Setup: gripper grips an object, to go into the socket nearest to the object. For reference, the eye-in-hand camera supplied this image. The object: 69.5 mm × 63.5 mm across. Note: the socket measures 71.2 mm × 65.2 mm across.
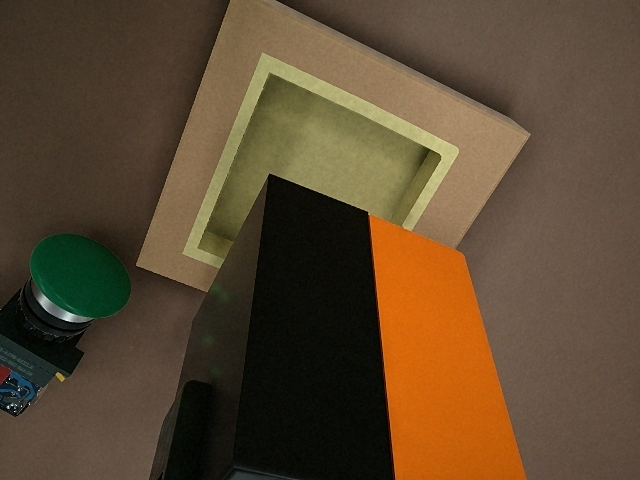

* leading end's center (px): (319, 285)
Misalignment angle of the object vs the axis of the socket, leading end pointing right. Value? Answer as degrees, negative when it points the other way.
0
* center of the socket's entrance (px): (315, 203)
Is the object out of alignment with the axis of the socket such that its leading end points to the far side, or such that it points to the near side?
near side
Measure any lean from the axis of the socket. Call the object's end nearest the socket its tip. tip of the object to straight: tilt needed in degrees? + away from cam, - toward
+16°
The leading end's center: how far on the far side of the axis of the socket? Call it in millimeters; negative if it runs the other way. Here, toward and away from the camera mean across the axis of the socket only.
15.4
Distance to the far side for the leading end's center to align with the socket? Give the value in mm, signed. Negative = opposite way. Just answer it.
-15.4
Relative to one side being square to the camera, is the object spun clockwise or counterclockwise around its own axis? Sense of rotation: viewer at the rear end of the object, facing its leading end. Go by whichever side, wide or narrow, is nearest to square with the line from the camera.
clockwise
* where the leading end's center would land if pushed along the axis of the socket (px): (319, 241)
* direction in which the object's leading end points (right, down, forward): [0.00, -0.68, 0.73]
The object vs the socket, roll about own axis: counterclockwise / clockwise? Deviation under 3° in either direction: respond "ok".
ok
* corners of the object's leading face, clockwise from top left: (269, 171), (464, 247), (354, 365), (192, 318)
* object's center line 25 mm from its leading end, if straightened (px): (319, 333)
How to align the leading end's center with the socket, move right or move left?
left
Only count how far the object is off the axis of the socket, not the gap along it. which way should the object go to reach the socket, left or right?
left
